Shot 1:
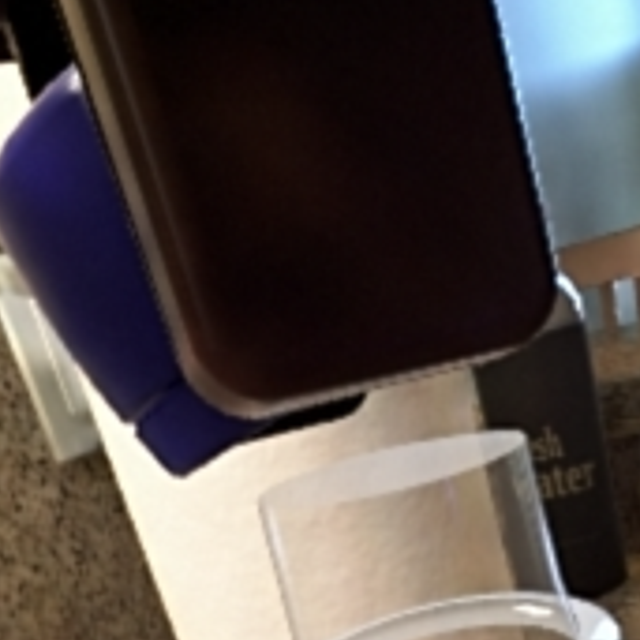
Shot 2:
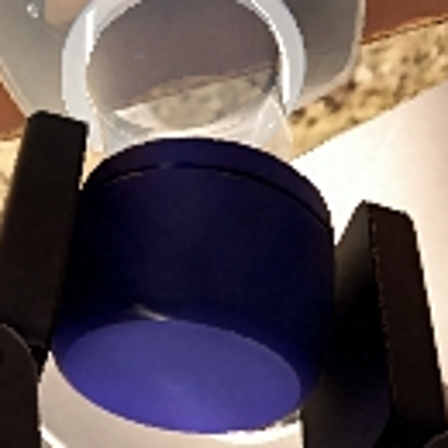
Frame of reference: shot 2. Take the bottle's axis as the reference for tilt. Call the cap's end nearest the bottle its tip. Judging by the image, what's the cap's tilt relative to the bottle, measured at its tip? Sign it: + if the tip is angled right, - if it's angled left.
14°
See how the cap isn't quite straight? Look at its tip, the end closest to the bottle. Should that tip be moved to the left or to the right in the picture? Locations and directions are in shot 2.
Left
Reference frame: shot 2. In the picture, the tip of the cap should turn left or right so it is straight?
left
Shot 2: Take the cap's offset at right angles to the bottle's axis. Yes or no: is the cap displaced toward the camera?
No
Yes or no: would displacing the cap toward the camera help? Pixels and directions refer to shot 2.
Yes
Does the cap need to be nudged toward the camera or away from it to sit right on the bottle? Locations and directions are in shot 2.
Toward it
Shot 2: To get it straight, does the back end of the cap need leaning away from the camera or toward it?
Toward the camera
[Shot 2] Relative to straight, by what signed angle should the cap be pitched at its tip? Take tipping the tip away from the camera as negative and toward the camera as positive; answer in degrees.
-13°
